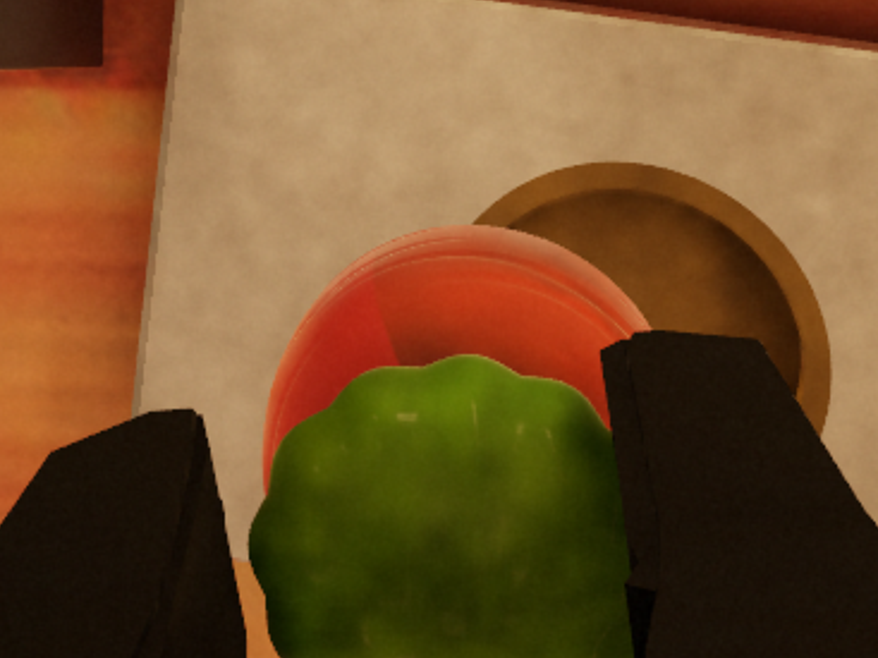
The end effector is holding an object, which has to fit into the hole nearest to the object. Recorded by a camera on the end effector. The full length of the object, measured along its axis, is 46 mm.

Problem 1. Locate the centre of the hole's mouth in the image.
(618, 369)
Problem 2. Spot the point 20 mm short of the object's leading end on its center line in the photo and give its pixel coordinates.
(465, 484)
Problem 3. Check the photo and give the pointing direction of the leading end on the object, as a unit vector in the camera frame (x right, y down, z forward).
[0.05, -0.11, 0.99]
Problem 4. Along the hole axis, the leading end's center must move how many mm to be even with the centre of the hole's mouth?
Can't tell exactly when looking along the axis: roughly 36 to 62 mm. A side view would settle it.
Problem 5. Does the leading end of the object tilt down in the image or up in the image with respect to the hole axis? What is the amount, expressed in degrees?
1° down
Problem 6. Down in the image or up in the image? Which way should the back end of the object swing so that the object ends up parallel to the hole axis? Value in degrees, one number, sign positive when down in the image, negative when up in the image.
1
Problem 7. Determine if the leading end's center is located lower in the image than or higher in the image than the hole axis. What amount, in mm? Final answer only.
7 mm higher
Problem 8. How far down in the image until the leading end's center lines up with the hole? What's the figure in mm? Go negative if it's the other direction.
7
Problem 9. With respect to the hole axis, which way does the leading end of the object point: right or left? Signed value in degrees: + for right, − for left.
-5
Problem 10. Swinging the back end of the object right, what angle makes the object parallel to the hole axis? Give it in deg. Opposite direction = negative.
-5
